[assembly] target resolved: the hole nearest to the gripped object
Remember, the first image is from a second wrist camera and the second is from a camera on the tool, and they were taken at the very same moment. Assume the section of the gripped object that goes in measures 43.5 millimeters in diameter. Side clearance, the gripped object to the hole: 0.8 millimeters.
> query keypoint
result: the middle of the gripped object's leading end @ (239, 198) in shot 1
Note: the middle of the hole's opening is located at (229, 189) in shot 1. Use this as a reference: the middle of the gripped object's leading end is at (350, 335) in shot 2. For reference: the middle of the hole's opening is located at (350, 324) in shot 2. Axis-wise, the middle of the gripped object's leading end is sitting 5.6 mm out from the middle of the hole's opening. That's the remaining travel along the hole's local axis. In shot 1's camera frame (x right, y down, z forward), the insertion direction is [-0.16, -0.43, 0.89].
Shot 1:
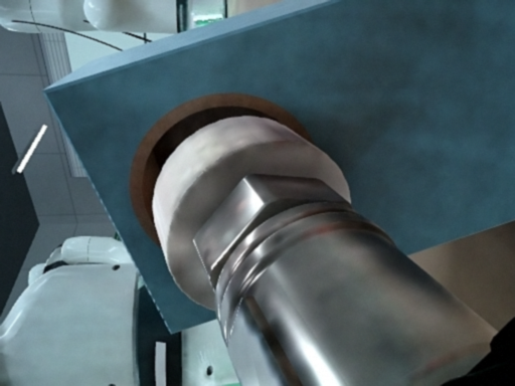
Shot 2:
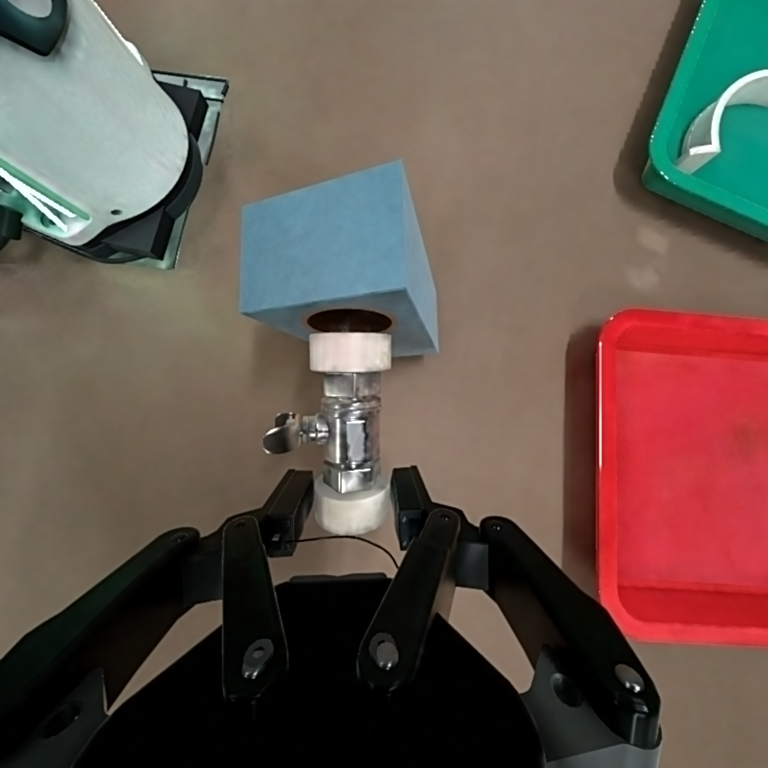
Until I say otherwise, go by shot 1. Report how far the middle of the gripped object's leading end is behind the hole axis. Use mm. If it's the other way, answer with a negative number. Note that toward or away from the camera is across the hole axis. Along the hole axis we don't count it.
+0.5
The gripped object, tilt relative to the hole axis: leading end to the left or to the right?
left
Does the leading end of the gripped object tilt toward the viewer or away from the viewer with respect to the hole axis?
toward
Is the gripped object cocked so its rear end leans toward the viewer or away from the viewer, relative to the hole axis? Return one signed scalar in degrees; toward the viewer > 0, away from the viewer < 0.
-4
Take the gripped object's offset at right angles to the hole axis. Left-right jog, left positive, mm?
1.9 mm
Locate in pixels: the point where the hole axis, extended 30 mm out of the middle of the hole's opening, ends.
(243, 252)
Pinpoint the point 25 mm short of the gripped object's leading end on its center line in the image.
(279, 252)
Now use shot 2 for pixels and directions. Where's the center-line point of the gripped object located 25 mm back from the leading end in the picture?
(351, 380)
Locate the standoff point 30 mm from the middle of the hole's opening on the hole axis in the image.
(351, 379)
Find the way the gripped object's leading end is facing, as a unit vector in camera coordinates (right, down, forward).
[0.00, -0.99, -0.12]
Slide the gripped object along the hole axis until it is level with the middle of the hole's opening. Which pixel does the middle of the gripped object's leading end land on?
(350, 325)
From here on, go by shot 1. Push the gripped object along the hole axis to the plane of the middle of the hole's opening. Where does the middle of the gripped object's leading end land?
(236, 189)
